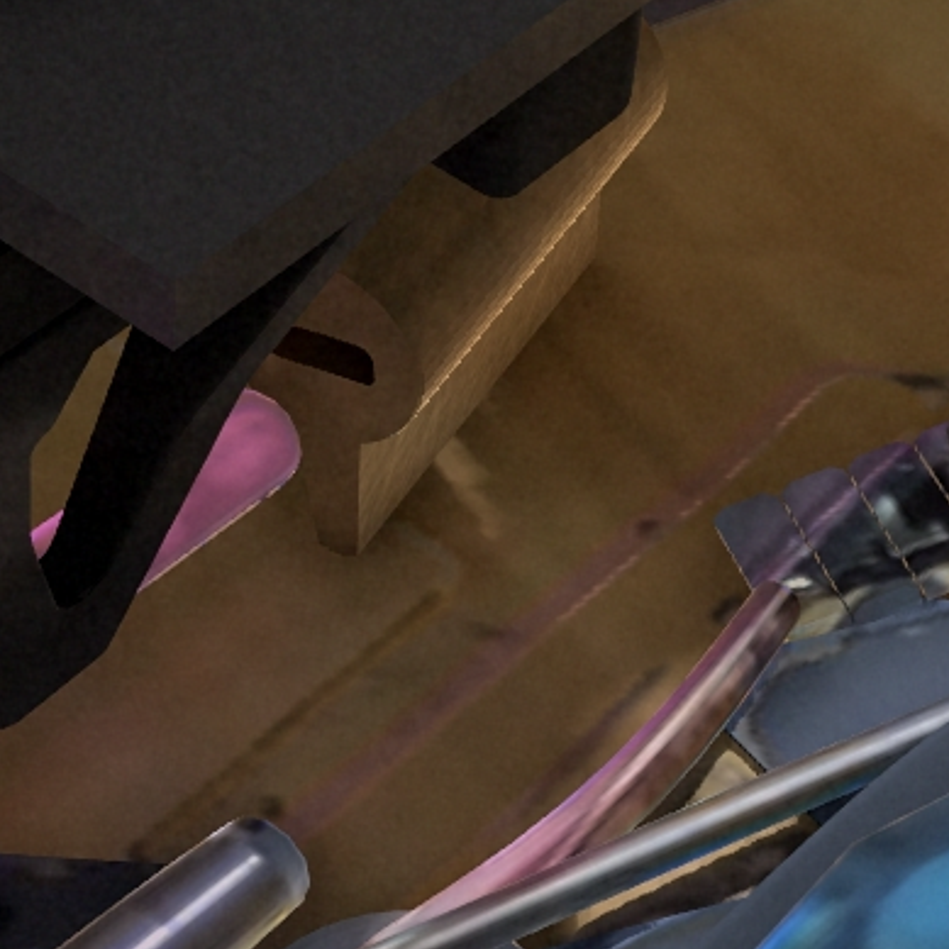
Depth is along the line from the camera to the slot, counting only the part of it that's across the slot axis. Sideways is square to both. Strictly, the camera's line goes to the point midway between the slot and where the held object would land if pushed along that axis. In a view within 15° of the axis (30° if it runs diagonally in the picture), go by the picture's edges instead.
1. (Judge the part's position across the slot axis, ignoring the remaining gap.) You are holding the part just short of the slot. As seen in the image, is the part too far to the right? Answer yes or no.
Yes
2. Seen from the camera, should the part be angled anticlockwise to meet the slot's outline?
Yes
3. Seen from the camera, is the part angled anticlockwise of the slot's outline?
No
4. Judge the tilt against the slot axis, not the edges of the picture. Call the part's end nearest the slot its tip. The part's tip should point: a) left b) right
a
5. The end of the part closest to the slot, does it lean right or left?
It leans right.
